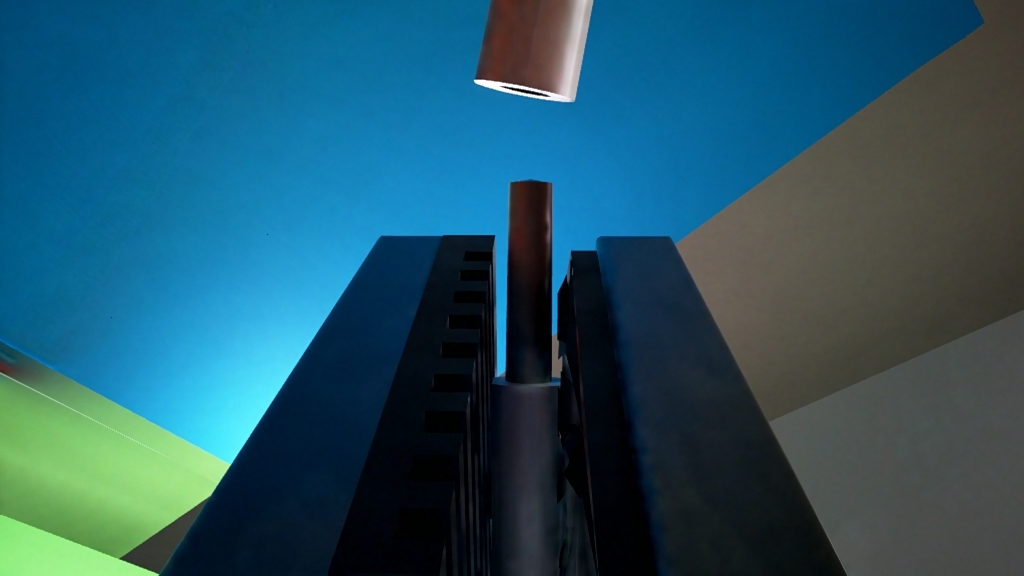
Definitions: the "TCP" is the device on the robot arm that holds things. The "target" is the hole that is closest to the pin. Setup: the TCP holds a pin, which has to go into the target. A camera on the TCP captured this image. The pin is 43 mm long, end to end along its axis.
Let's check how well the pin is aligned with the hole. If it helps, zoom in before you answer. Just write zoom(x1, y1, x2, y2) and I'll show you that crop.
zoom(210, 16, 770, 576)
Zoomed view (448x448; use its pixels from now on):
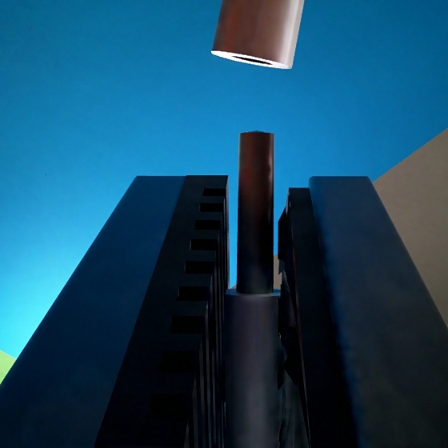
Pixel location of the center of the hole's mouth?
(252, 58)
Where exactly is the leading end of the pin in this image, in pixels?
(256, 130)
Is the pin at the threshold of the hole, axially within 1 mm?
no
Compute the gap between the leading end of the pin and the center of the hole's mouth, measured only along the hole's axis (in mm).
5.0 mm
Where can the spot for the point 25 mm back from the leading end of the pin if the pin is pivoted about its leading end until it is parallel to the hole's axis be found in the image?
(193, 389)
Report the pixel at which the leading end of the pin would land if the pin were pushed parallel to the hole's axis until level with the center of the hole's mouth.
(269, 76)
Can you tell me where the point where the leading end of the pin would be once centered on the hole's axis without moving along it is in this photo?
(237, 121)
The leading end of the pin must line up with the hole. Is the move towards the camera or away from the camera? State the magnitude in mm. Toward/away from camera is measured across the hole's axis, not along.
towards, 9.2 mm
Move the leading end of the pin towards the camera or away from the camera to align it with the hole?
towards
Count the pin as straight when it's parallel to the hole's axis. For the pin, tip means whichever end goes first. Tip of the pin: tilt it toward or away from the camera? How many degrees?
Toward, 4°
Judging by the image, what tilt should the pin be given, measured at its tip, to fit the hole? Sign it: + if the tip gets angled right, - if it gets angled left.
13°
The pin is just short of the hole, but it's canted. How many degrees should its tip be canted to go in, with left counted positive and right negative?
-13°
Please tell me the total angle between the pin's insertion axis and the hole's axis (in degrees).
14°
